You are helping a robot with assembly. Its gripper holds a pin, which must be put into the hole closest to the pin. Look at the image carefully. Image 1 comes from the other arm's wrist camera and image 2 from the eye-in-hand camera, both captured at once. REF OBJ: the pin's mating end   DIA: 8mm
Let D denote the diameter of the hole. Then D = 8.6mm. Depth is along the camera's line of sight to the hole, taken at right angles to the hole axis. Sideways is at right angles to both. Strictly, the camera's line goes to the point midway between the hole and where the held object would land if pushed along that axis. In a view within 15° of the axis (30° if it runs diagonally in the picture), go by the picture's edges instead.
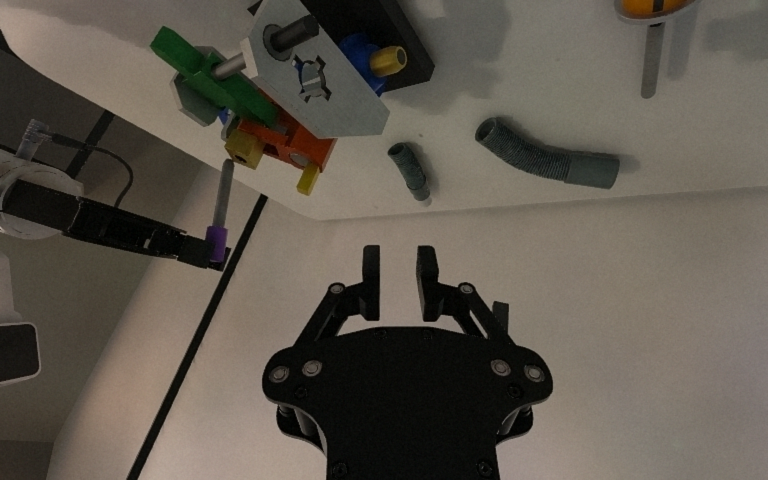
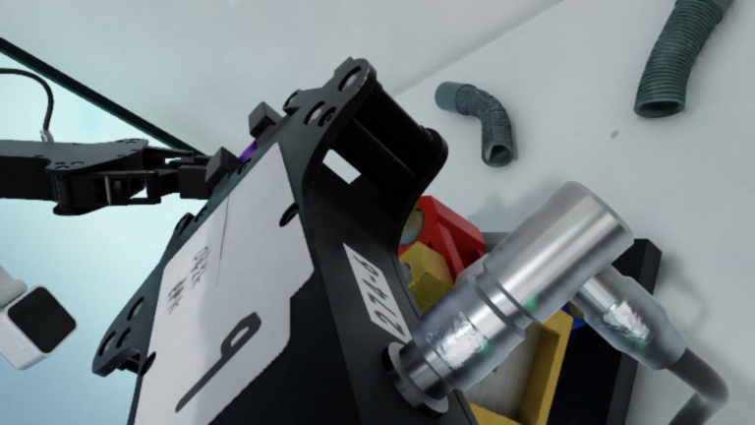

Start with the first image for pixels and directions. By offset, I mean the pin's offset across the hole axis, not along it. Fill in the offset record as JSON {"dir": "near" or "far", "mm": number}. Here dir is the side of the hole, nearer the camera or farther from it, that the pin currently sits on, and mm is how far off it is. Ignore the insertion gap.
{"dir": "far", "mm": 6.8}

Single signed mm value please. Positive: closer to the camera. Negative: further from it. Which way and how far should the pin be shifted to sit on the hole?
6.8

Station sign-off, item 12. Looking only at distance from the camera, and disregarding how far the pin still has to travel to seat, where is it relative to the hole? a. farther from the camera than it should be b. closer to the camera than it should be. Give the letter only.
a

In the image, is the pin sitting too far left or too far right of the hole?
Left

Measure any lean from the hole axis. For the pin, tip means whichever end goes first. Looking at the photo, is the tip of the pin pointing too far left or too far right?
It's pointing too far left.

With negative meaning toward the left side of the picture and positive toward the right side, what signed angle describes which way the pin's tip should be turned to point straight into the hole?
+15°
